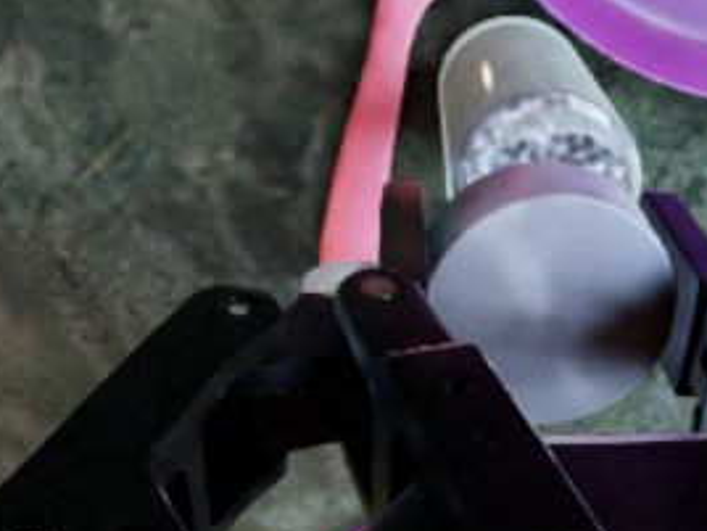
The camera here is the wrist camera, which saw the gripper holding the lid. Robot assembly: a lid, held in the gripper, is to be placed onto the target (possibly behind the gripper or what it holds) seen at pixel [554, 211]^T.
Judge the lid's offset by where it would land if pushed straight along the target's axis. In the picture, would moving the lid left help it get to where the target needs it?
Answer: No
